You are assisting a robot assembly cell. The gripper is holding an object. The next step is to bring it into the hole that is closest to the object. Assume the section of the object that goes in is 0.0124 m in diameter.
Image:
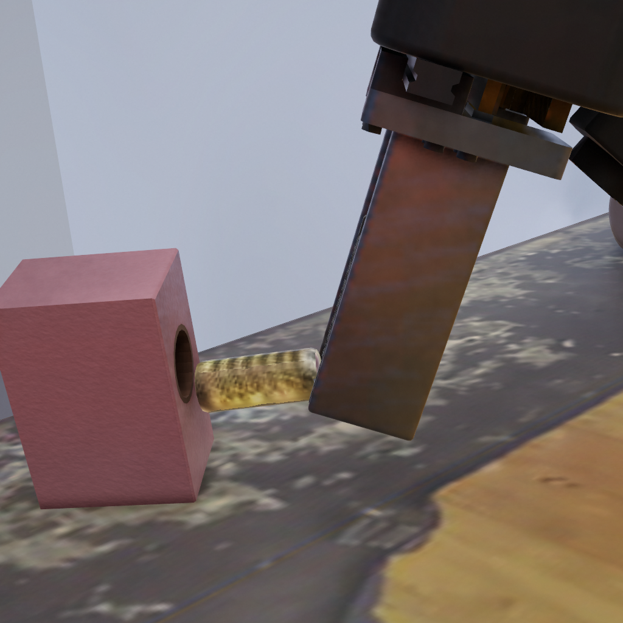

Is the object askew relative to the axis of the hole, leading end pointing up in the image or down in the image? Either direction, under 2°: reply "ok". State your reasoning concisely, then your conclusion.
Leading end at (199,387)
20 mm back along its center line: (281,377)
If it were straight, that would be at (282,383)
The difference has a component of 5.3 px up in the image
At about 4.25 px/mm, that's 5.3 / 4.25 = 1.2 mm
Its tail end leans asin(1.2 / 20) = 3° that way, so its leading end points down in the image
So: down
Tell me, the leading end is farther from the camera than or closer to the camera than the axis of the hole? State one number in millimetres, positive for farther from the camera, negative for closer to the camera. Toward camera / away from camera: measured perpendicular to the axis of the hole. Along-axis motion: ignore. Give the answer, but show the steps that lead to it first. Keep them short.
Leading end at (199,387), hole at (184,363)
Gap along the axis ≈ 2.7 mm
Pushed straight in, it lands at (188,388)
Its miss has a component of 2.6 px farther from the camera
Scale that way ≈ 1.04 px/mm
Offset = 2.6 / 1.04 = 2.5 mm
So: +2.5
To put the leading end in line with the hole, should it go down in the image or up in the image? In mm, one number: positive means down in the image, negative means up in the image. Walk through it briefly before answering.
Leading end at (199,387), hole at (184,363)
Gap along the axis ≈ 2.7 mm
Pushed straight in, it lands at (188,388)
Its miss has a component of 24.9 px down in the image
Scale that way ≈ 4.22 px/mm
Offset = 24.9 / 4.22 = 5.9 mm
So: -5.9
